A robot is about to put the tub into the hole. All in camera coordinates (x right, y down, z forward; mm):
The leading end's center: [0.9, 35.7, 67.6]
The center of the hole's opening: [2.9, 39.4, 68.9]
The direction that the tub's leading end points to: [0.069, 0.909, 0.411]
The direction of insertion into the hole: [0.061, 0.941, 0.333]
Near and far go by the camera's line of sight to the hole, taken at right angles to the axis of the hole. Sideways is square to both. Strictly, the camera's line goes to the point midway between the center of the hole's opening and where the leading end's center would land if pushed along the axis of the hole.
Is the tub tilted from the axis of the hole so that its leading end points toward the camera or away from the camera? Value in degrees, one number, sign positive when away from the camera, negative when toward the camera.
+5
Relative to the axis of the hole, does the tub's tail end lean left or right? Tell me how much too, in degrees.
left, 1°
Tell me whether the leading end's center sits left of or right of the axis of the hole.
left
